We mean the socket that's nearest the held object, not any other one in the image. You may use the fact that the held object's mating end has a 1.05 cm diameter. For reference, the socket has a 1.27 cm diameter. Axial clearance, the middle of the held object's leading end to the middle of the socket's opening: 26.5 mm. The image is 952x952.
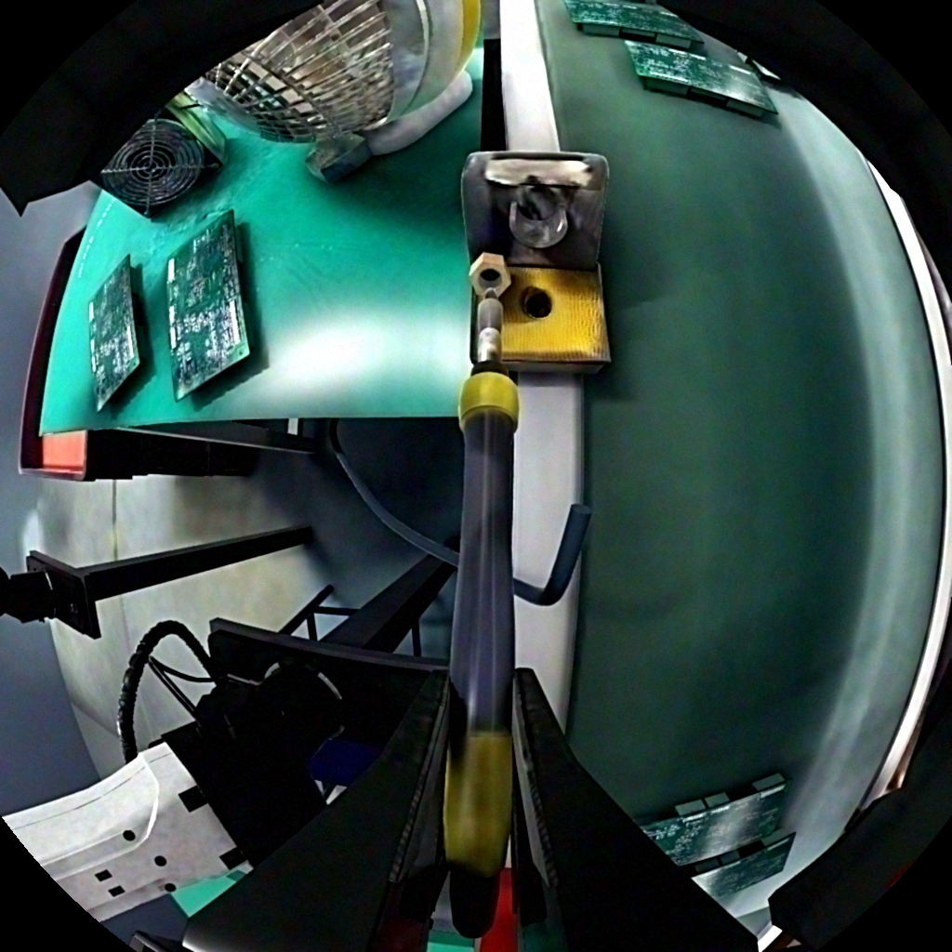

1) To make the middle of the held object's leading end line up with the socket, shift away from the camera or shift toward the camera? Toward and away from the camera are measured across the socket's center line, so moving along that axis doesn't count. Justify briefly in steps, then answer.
Leading end at (490, 289), socket at (490, 279)
Gap along the axis ≈ 26.5 mm
Pushed straight in, it lands at (491, 275)
Its miss has a component of 4.6 px toward the camera
Scale that way ≈ 1.77 px/mm
Offset = 4.6 / 1.77 = 2.6 mm
Answer: Away

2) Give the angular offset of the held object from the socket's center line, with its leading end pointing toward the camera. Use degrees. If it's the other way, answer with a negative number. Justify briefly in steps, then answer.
If it were straight, the held object would be seen about 17° from end-on
It's seen about 31° from end-on
Its rear end leans 31 - 17 = 14° away from the camera, so its leading end points toward the camera
Answer: 14

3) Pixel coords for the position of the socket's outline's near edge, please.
(490, 268)

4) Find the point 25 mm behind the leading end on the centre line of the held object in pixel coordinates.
(490, 319)

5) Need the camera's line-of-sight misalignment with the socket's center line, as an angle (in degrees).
15

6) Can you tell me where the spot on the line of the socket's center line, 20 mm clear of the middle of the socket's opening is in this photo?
(489, 290)

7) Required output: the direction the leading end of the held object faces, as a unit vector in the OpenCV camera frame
[0.03, -0.84, 0.54]

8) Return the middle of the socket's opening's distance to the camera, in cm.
22.0 cm

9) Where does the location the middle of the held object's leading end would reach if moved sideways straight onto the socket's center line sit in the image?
(489, 294)
